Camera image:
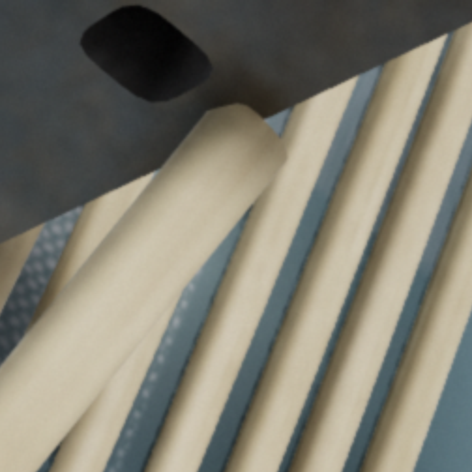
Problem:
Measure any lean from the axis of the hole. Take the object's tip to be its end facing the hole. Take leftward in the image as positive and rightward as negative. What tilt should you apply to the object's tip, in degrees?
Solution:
14°
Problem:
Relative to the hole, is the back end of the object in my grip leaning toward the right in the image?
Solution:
No
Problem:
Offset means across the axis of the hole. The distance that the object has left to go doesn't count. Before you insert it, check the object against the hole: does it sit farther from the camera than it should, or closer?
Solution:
Farther
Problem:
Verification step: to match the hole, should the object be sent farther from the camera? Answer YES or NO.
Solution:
NO
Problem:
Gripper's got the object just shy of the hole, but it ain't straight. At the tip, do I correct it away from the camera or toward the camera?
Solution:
Away
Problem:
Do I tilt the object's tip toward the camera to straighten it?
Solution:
No.
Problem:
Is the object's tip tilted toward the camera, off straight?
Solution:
Yes.
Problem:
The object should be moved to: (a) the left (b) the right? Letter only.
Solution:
a
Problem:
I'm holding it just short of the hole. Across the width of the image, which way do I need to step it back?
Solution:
To the left.
